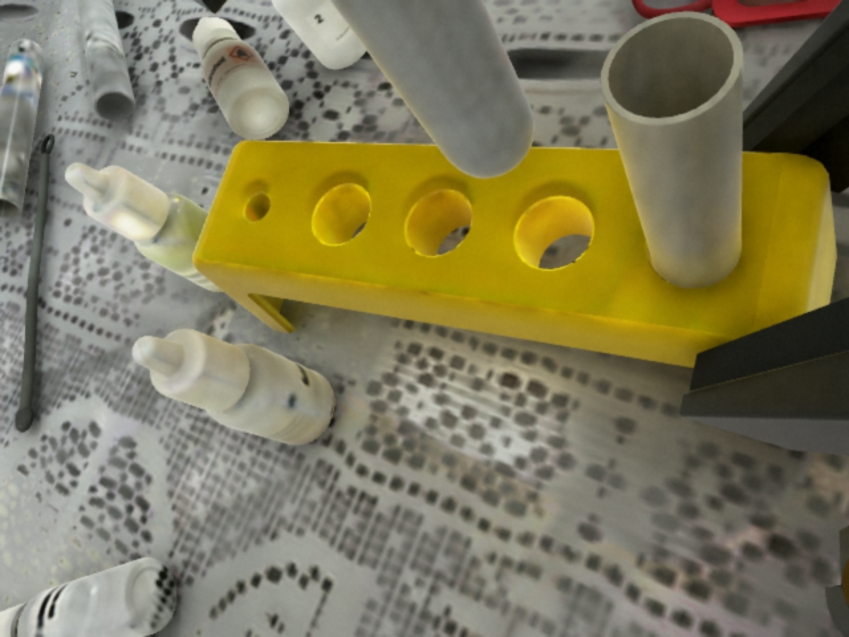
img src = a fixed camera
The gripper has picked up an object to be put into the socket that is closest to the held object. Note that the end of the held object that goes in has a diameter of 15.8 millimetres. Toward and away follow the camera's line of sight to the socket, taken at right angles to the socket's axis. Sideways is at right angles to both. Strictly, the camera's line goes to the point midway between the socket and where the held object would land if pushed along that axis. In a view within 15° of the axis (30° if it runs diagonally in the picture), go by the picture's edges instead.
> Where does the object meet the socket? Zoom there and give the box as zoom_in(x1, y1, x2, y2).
zoom_in(280, 0, 730, 450)
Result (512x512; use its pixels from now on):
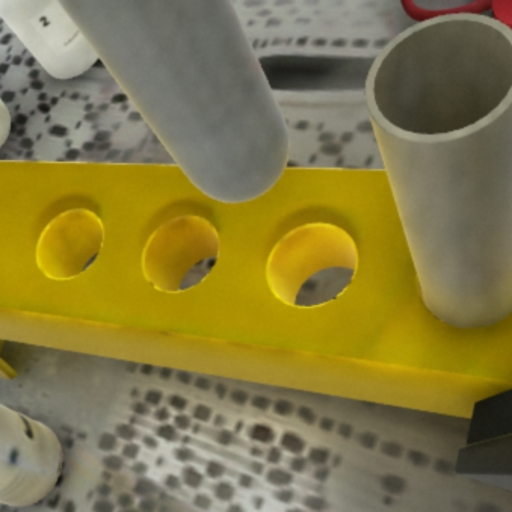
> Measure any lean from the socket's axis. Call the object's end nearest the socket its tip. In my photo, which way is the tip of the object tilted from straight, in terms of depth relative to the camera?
Toward the camera
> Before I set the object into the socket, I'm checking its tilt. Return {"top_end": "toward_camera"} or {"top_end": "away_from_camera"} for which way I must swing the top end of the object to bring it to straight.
{"top_end": "toward_camera"}
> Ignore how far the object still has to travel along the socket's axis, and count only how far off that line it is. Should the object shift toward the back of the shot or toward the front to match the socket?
Toward the front
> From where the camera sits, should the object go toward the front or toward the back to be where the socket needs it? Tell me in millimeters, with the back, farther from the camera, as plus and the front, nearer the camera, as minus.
-2 mm
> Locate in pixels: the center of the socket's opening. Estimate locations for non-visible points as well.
(310, 264)
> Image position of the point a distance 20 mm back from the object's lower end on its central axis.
(195, 81)
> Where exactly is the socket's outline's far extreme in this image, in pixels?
(291, 232)
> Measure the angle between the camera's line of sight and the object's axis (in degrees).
39.7
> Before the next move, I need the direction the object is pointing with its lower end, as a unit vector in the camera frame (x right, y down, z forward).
[0.42, 0.35, 0.84]
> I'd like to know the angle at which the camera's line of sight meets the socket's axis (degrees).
29.9
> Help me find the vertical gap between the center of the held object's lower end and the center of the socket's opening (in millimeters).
31
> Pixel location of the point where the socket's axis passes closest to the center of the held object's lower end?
(258, 175)
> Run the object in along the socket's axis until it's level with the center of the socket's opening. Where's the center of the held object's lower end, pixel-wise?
(301, 258)
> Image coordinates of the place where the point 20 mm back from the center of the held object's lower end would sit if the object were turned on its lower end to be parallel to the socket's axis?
(196, 84)
